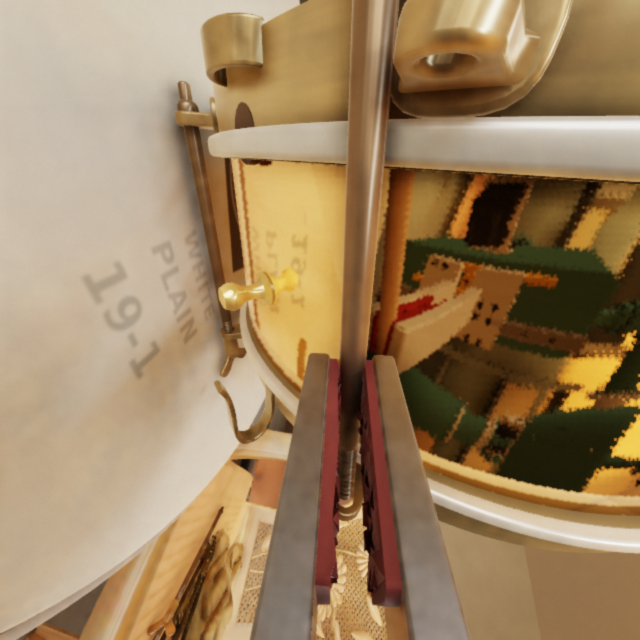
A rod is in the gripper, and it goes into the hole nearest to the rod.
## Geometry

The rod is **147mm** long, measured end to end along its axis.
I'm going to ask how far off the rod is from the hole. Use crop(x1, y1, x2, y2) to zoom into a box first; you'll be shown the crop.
crop(310, 430, 410, 530)
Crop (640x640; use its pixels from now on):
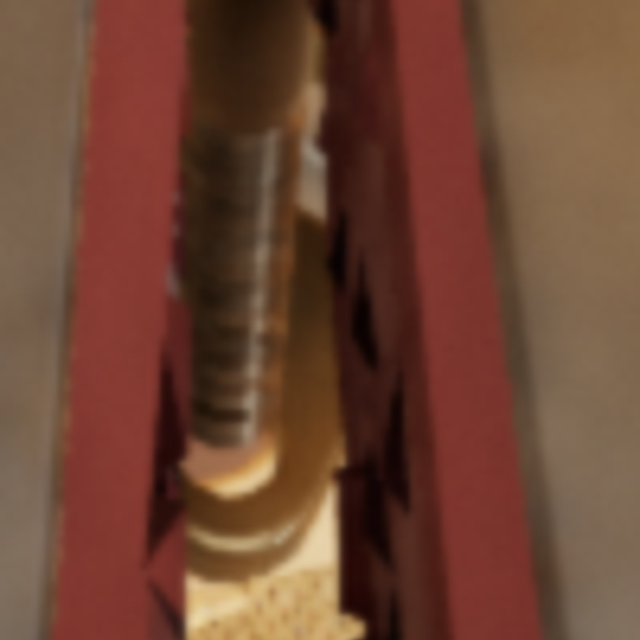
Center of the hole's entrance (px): x=226, y=422
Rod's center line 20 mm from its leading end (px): x=236, y=156
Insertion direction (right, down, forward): [-0.06, 0.85, 0.52]
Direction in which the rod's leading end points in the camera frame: [0.01, 0.90, 0.43]
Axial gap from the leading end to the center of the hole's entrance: 3.4 mm
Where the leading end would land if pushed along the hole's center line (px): x=214, y=423
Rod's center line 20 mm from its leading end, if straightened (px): x=266, y=197
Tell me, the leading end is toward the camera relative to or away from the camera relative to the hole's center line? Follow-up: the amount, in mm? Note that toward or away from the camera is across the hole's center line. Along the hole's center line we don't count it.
0.3 mm toward
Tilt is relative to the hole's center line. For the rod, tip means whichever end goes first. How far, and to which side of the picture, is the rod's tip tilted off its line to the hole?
5° to the right
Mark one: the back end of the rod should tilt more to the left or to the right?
right
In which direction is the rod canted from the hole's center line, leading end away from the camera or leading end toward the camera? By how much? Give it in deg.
4 deg toward
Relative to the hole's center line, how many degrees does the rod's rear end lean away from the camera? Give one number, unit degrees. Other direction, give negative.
4
